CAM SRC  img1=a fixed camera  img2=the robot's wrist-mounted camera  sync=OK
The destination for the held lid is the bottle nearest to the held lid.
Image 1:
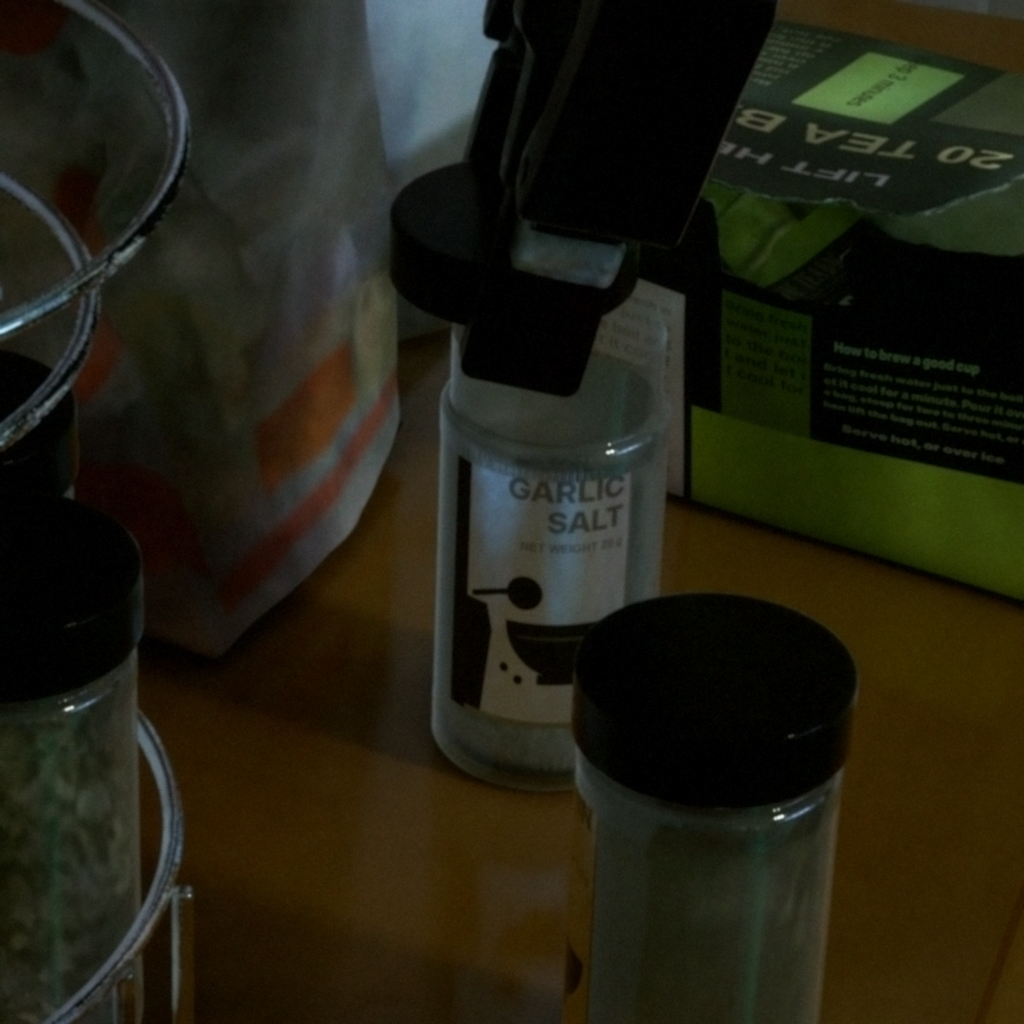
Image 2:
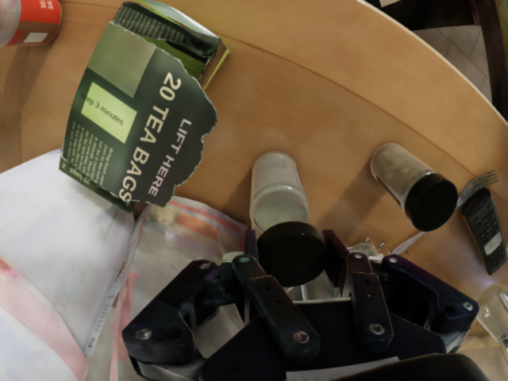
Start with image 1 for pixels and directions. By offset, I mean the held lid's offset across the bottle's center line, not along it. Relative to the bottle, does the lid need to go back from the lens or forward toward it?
Back from the lens, 6 mm.
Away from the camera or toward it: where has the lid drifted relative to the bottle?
Toward it
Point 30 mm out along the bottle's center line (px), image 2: (283, 240)
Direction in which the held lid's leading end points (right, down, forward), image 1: [-0.03, 0.85, 0.52]
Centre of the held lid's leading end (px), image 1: (513, 272)
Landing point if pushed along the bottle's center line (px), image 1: (507, 409)
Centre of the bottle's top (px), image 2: (280, 213)
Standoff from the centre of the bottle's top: 28 mm
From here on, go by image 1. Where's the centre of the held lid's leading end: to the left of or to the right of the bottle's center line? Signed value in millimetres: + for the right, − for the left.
-9
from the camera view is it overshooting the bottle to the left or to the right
to the left
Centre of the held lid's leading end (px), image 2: (289, 250)
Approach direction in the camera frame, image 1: [-0.03, 0.86, 0.50]
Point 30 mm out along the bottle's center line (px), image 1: (563, 251)
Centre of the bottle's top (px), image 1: (556, 396)
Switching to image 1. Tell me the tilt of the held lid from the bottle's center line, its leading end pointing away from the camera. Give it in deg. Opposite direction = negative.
1
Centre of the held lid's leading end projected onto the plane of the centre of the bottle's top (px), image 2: (286, 225)
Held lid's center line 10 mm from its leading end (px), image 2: (291, 260)
